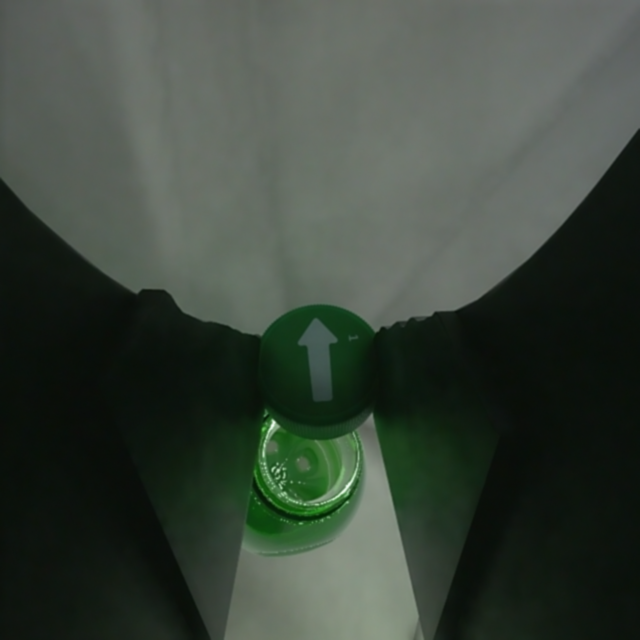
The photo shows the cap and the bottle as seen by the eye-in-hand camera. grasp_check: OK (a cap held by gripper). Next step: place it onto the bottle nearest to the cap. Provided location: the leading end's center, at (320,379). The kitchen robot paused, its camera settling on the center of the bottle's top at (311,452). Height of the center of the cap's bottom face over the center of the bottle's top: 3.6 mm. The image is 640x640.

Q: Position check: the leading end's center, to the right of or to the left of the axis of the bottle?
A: right

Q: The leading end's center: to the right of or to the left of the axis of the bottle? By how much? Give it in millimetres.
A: 1.5 mm right

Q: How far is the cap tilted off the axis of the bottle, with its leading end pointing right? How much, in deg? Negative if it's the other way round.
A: +9

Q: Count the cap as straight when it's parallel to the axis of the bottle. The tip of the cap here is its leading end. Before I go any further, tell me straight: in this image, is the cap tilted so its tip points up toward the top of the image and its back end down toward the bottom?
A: No

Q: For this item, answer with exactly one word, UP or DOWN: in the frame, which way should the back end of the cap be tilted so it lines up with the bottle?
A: DOWN

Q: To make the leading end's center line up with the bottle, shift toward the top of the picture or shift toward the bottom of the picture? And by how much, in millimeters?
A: 17.0 mm down

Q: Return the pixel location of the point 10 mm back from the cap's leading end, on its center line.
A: (319,363)

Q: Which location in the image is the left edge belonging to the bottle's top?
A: (258,452)

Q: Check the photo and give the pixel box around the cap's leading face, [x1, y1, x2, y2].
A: [259, 325, 381, 440]

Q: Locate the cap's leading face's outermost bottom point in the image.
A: (320,440)

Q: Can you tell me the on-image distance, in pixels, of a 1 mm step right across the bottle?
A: 4.2

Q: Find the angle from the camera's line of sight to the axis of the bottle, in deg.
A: 9

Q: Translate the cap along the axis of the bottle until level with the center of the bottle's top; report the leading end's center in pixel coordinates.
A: (317,383)

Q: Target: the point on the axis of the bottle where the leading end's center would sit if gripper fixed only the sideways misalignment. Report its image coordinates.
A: (313,451)
